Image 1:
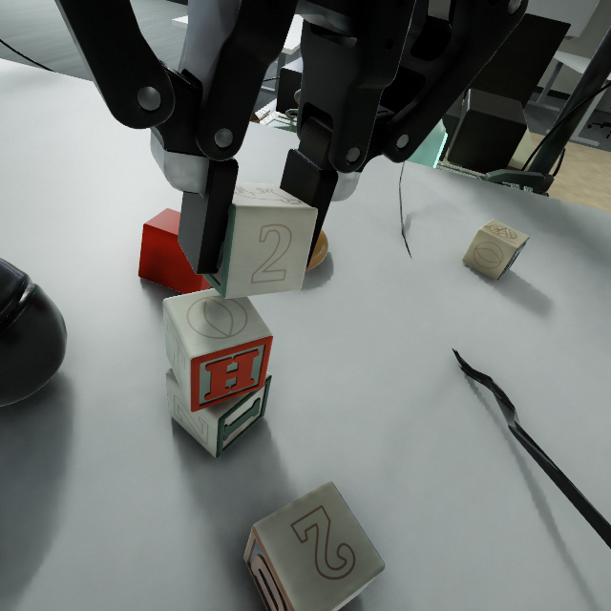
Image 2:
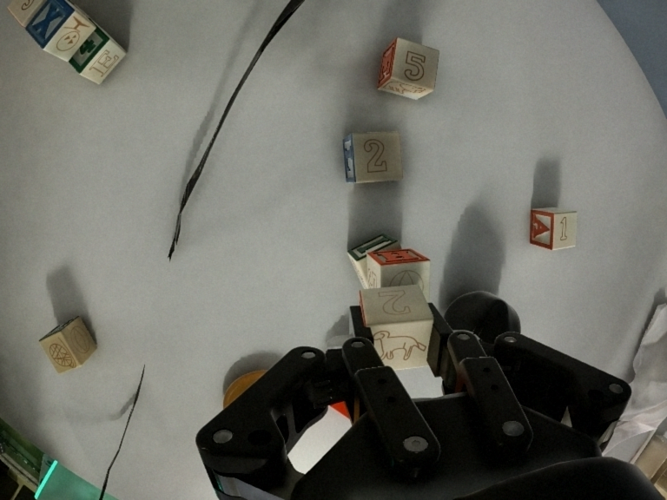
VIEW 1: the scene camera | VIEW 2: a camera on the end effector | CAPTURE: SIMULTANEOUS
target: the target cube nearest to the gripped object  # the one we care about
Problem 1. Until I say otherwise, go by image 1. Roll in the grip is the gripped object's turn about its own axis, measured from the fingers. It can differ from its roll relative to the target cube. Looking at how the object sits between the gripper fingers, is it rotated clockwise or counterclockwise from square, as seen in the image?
Counterclockwise
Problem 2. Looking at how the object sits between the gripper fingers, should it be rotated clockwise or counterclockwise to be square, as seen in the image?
Clockwise
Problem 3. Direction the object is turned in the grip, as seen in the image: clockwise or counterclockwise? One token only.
counterclockwise
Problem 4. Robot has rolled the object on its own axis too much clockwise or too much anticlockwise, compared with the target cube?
anticlockwise
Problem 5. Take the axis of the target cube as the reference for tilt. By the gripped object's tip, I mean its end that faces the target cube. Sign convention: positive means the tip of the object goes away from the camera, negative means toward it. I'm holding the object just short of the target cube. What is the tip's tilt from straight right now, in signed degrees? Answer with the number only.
-14
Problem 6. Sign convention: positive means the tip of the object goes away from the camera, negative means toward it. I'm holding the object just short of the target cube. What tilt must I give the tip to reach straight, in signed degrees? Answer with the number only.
14
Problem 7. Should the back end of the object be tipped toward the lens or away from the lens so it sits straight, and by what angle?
Toward the lens, 14°
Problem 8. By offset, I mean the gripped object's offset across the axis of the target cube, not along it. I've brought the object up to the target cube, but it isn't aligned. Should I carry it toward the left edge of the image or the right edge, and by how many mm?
The left edge, 8.5 mm
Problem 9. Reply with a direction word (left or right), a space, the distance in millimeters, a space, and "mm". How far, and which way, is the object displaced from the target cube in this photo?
right 8.5 mm
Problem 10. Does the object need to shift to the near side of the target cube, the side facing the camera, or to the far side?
near
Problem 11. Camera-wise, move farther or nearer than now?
Nearer
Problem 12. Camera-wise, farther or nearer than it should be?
Farther
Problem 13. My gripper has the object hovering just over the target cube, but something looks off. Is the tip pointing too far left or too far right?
Too far left.
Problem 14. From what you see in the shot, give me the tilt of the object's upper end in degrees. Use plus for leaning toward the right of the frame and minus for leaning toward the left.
2°
